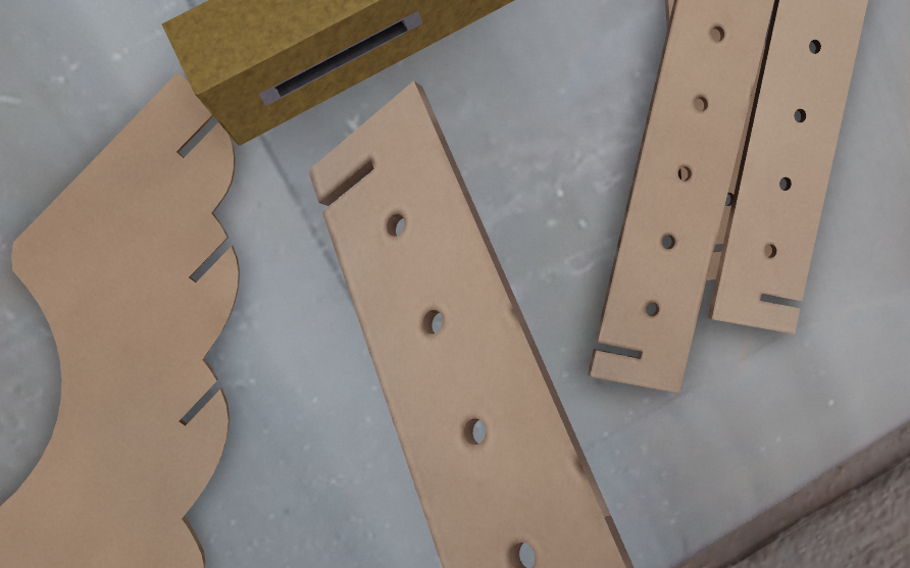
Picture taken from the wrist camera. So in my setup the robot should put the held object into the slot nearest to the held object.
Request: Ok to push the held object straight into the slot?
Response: No. Tilt the held object's tail end 7° right, pivoting on its leading end. Turn it 26° clockwise, as seen from its tail end. Shift the held object 4.3 mm right and 0.9 mm away from the camera. Then slide it straight in.

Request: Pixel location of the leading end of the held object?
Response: (363,129)

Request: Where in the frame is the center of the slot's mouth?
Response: (342,58)

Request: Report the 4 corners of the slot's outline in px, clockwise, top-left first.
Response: (274,87), (403,19), (407,30), (280,96)

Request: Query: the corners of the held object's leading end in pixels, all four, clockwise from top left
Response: (307,170), (413,80), (422,86), (317,174)

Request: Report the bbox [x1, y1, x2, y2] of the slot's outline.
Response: [274, 19, 407, 96]

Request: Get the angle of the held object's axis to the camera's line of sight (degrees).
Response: 51

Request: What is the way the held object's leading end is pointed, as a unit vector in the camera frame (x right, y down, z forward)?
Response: [-0.38, -0.84, 0.38]

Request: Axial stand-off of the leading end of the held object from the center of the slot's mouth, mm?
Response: 22.5 mm

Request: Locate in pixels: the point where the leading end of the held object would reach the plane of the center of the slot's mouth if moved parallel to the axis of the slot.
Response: (325,64)

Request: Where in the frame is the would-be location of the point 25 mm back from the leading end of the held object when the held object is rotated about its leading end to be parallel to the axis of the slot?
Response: (410,210)
